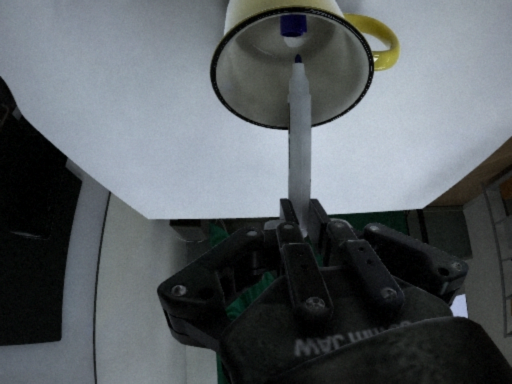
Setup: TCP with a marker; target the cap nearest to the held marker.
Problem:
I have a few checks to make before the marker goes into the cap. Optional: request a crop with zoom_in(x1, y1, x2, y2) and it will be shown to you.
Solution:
zoom_in(240, 0, 340, 100)
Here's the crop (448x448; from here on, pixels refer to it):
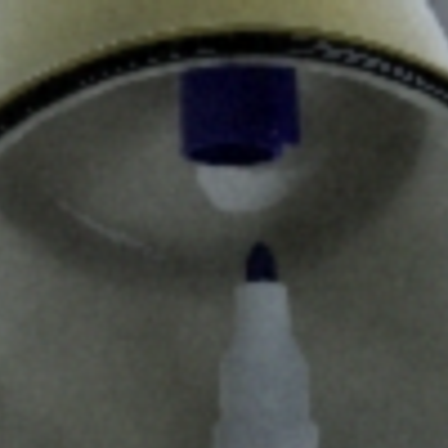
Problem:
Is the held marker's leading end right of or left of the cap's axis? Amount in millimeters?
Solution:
right, 4 mm
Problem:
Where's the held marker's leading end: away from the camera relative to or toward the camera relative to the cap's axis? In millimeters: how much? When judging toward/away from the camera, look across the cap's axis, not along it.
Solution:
Hard to tell from this view: somewhere between 10 mm toward and 2 mm away. A closer look or another angle would help.
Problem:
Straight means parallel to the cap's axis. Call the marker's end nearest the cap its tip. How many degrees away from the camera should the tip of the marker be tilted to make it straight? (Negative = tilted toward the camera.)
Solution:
-9°
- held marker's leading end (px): (259, 242)
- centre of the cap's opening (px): (231, 154)
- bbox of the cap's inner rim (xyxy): [187, 143, 274, 165]
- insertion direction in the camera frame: [-0.02, -0.94, -0.34]
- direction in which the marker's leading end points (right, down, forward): [-0.01, -0.98, -0.19]
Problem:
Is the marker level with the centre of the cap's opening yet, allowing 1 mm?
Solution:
no
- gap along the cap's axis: 16 mm
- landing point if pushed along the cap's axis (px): (256, 144)
